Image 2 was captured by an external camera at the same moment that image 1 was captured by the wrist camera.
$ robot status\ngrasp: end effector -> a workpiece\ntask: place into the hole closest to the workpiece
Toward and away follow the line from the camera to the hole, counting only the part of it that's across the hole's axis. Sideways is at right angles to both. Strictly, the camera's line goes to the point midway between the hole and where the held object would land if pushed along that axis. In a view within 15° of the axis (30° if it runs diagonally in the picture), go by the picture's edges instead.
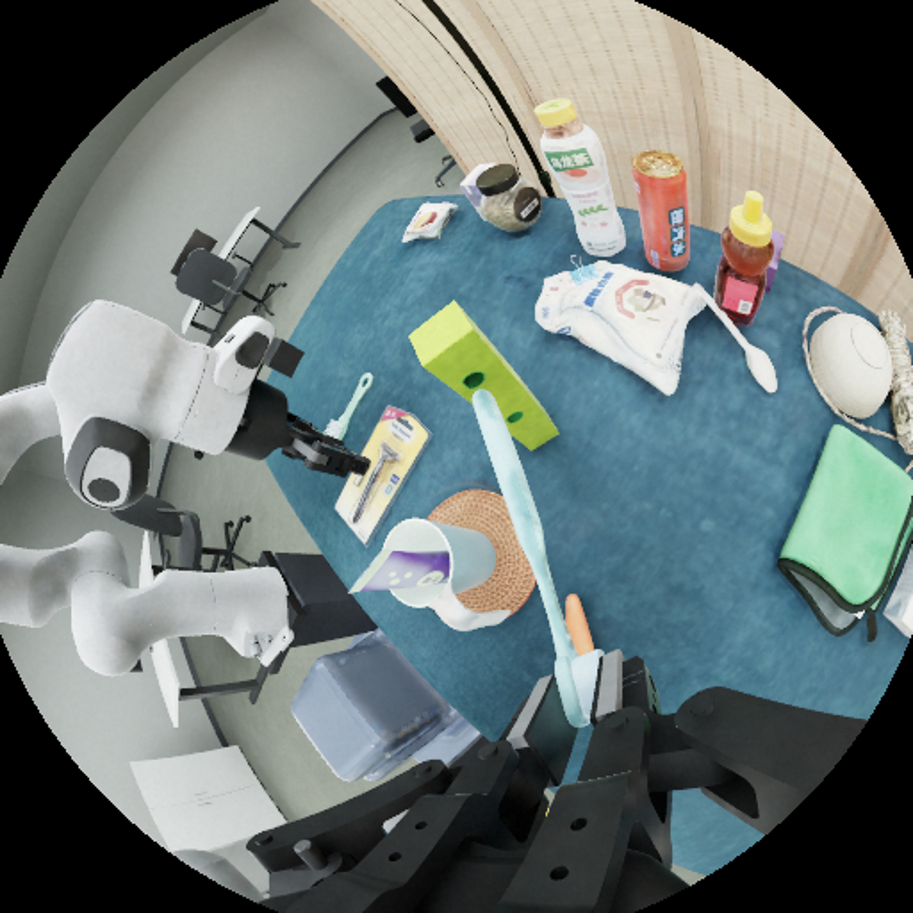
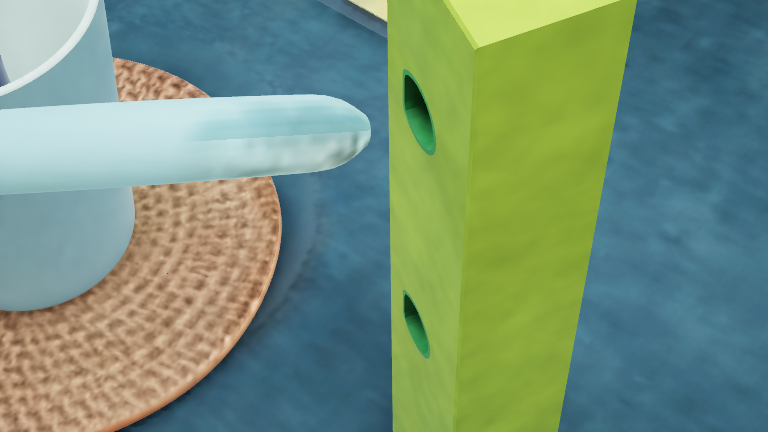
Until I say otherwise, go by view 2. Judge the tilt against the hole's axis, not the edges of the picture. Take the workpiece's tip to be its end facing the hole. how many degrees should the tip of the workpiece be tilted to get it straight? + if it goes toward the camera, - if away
+18°

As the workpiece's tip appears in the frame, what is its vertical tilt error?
Tip tilted down
